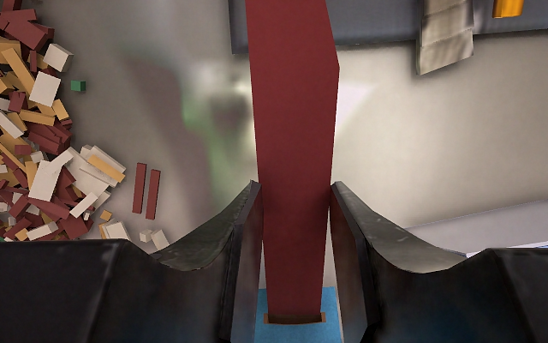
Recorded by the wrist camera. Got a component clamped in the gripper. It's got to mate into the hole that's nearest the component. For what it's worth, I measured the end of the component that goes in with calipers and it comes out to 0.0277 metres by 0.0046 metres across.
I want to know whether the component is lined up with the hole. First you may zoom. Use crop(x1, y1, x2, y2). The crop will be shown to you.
crop(170, 133, 380, 343)
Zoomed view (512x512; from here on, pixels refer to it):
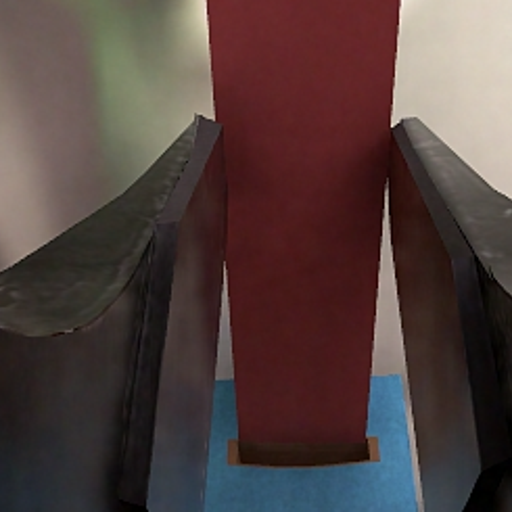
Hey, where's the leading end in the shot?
[302, 434]
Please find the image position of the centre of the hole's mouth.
[302, 452]
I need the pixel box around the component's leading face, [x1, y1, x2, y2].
[238, 426, 365, 443]
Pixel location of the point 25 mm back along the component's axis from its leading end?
[301, 361]
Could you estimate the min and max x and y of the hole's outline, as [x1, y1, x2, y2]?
[236, 438, 369, 466]
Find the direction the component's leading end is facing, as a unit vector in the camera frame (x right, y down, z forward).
[0.04, 0.81, 0.59]
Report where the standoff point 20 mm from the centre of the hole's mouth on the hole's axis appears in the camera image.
[300, 408]
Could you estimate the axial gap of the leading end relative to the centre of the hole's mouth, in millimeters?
4.2
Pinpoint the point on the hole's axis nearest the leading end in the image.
[302, 443]
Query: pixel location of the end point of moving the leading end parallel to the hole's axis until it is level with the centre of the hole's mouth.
[302, 443]
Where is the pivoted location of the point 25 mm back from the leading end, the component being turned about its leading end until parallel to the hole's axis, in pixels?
[299, 375]
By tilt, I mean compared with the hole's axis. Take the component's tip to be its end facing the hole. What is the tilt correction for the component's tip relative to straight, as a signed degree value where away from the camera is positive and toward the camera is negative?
+7.3°
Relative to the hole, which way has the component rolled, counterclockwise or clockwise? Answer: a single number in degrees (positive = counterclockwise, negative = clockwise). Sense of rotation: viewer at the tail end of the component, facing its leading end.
-1.3
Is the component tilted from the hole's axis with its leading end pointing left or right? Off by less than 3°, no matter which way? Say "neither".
neither
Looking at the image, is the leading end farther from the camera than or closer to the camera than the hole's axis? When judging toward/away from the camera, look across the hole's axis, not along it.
farther
